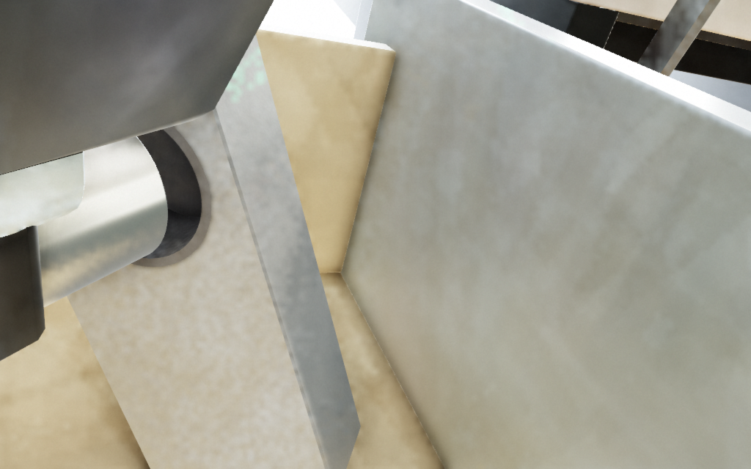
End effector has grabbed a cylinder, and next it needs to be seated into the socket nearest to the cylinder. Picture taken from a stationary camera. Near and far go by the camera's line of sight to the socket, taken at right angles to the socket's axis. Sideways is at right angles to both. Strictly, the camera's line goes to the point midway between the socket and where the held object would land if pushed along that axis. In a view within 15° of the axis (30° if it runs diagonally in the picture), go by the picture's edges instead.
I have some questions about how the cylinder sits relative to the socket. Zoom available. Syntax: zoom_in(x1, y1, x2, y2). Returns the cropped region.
zoom_in(0, 30, 300, 330)
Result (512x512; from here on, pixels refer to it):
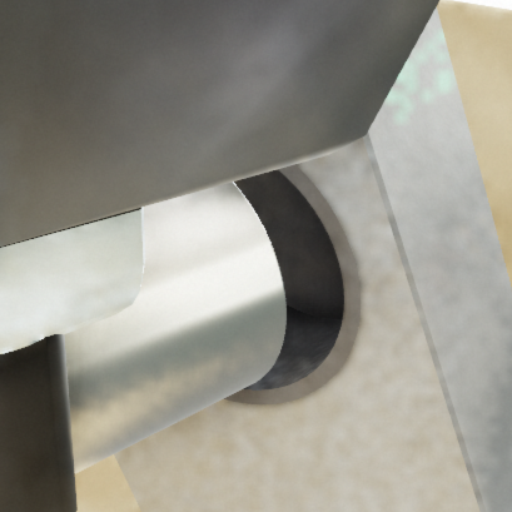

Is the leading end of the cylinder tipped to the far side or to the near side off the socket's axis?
near side

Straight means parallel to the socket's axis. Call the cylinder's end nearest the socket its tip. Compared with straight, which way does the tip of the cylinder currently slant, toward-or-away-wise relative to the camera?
Toward the camera

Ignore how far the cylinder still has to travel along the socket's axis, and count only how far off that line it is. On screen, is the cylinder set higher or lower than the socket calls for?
higher

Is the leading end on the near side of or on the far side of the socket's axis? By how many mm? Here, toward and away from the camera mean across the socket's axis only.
near side, 1.2 mm

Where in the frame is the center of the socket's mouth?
(216, 268)

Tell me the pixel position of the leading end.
(188, 267)

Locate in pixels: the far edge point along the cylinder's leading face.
(126, 308)

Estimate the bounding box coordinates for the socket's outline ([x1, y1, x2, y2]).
[92, 130, 343, 389]

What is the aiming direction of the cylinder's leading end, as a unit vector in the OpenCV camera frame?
[0.45, -0.37, 0.81]

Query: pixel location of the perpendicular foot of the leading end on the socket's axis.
(190, 283)

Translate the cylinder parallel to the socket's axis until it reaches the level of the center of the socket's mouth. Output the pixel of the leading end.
(214, 252)
